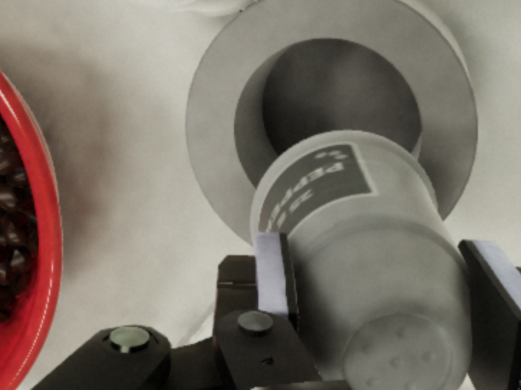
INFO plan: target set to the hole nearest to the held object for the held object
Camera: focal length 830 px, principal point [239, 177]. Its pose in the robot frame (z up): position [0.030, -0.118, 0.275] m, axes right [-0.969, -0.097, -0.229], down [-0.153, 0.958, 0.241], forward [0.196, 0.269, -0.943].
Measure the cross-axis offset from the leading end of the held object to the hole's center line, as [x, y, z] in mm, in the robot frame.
[8.7, -18.2, 0.0]

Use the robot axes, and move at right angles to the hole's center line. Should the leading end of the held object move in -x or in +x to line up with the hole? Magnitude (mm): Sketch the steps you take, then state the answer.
Move right ≈ -6.8 mm, along [-1.00, -0.10, 0.00]
Move down in the image ≈ -19.0 mm, along [-0.10, 1.00, 0.00]
x: -6.8 × -1.0 + -19.0 × -0.1 = 8.7 mm
So: 8.7 mm +x

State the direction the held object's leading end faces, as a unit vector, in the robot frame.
[0.24, -0.02, -0.97]

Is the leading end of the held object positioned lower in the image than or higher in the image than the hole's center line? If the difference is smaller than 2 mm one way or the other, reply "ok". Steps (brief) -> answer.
Leading end at [342, 219], hole at [325, 133]
Gap along the axis ≈ 14.8 mm
Pushed straight in, it lands at [349, 203]
Its miss has a component of 69.2 px down in the image
Scale that way ≈ 3.64 px/mm
Offset = 69.2 / 3.64 = 19.0 mm
So: Lower

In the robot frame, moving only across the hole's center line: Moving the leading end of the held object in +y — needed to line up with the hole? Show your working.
Move right ≈ -6.8 mm, along [-1.00, -0.10, 0.00]
Move down in the image ≈ -19.0 mm, along [-0.10, 1.00, 0.00]
y: -6.8 × -0.1 + -19.0 × 1.0 = -18.3 mm
So: No

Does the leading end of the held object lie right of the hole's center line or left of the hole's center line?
Right

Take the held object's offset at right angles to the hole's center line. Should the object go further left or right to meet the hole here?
left

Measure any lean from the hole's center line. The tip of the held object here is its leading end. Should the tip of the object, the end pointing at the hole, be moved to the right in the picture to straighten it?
Yes
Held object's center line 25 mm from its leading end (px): [357, 257]
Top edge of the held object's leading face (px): [346, 129]
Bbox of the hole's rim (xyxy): [234, 38, 421, 223]
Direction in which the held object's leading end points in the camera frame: [-0.01, -0.29, 0.96]
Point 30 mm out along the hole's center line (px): [308, 157]
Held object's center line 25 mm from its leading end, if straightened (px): [330, 251]
